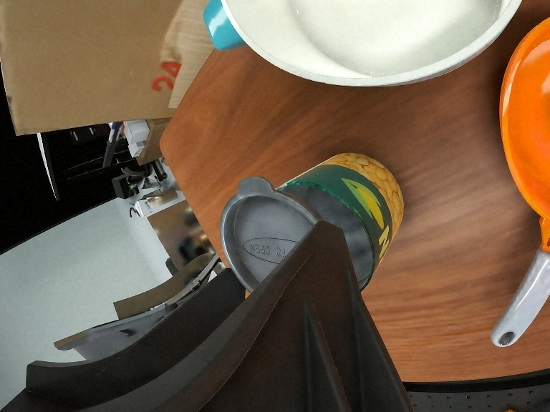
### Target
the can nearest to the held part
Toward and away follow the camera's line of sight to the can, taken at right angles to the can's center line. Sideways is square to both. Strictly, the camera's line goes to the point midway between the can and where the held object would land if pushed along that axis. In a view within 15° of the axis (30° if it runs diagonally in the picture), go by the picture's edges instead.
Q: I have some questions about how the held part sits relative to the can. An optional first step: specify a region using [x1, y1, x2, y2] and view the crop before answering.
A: [180, 100, 410, 330]
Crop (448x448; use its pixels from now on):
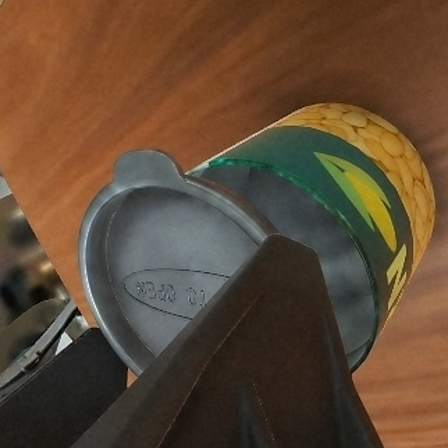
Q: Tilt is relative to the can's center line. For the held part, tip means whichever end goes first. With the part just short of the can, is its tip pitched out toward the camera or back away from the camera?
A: Back away from the camera
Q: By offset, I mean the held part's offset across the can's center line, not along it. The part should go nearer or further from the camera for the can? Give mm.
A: Nearer, 5.2 mm.
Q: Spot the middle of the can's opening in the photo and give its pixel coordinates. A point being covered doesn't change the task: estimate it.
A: (255, 286)
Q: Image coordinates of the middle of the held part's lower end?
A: (200, 294)
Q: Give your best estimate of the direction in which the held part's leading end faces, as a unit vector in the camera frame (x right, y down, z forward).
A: [0.58, -0.35, 0.74]
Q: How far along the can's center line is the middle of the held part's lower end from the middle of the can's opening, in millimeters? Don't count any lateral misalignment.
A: 10.4 mm
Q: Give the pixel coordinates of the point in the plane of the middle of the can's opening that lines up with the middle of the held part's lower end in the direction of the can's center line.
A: (225, 273)
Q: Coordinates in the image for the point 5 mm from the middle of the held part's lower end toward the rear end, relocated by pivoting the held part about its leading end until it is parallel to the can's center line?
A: (187, 305)
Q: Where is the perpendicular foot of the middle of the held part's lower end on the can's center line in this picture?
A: (231, 308)
